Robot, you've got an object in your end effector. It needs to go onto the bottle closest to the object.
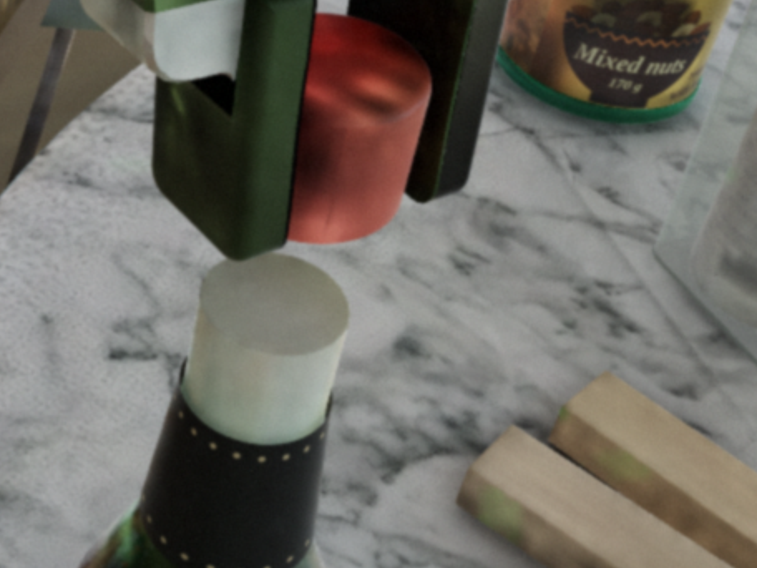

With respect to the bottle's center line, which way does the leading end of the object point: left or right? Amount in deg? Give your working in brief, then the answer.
Leading end at (306, 182)
10 mm back along its center line: (317, 120)
If it were straight, that would be at (321, 120)
The difference has a component of 3.1 px left
At about 7.95 px/mm, that's 3.1 / 7.95 = 0.4 mm
Its tail end leans asin(0.4 / 10) = 2° that way, so its leading end points right
Answer: Right, 2 degrees
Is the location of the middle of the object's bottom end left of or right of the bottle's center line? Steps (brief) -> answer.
Leading end at (306, 182), bottle at (275, 301)
Gap along the axis ≈ 20.0 mm
Pushed straight on, it lands at (281, 294)
Its miss has a component of 4.6 px right
Scale that way ≈ 7.21 px/mm
Offset = 4.6 / 7.21 = 0.6 mm
Answer: Right
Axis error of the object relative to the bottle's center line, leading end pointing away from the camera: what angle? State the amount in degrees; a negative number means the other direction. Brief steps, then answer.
Leading end at (306, 182)
10 mm back along its center line: (317, 120)
If it were straight, that would be at (321, 120)
The difference has a component of 0.8 px towards the camera
At about 4.47 px/mm, that's 0.8 / 4.47 = 0.2 mm
Its tail end leans asin(0.2 / 10) = 1° that way, so its leading end points away from the camera
Answer: +1
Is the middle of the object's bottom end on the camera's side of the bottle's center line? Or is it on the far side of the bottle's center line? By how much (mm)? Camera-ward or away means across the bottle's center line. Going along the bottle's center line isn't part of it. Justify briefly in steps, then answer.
Leading end at (306, 182), bottle at (275, 301)
Gap along the axis ≈ 20.0 mm
Pushed straight on, it lands at (281, 294)
Its miss has a component of 7.4 px away from the camera
Scale that way ≈ 4.77 px/mm
Offset = 7.4 / 4.77 = 1.6 mm
Answer: Far side, 1.6 mm
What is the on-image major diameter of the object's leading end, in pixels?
191 px
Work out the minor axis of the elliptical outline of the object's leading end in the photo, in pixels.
116 px
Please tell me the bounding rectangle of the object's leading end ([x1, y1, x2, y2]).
[212, 126, 401, 245]
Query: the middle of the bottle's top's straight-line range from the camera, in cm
19.9 cm
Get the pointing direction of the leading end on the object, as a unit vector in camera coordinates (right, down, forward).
[-0.08, 0.77, 0.64]
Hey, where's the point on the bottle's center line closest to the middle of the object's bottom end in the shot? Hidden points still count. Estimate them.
(300, 188)
